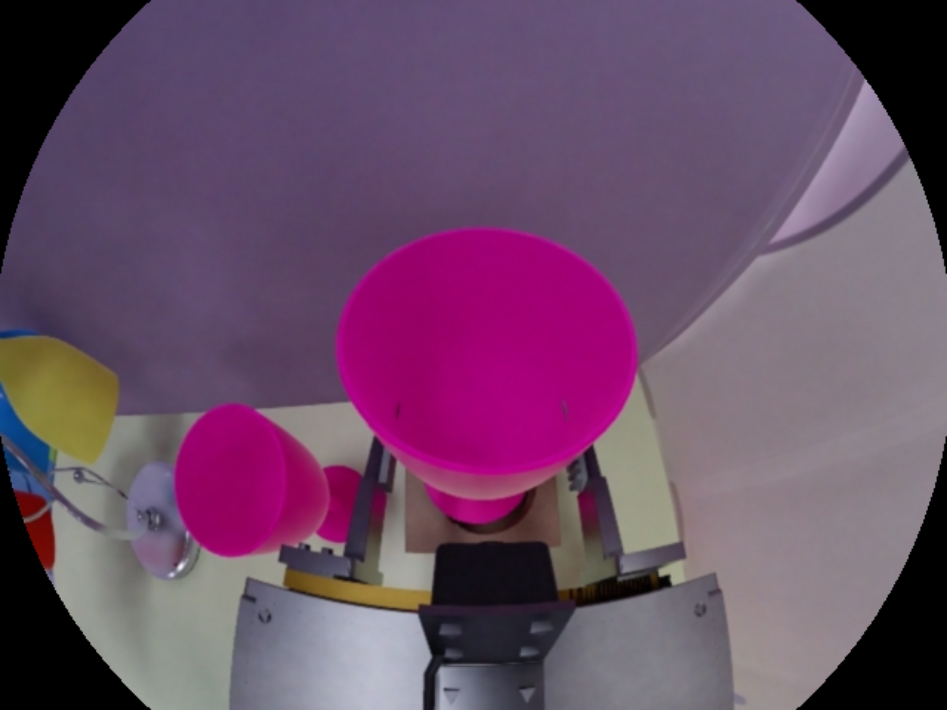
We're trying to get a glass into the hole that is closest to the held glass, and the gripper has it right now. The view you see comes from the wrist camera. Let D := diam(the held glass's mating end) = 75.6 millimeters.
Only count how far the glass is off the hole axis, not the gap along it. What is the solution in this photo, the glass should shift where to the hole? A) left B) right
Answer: B
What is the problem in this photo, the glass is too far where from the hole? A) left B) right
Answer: A
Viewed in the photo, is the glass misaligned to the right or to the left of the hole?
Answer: Left
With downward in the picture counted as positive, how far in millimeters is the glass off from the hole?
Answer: -8.0 mm
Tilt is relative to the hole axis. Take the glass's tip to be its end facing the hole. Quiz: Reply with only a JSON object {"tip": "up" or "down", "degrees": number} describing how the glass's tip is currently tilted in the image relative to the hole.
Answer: {"tip": "down", "degrees": 5}
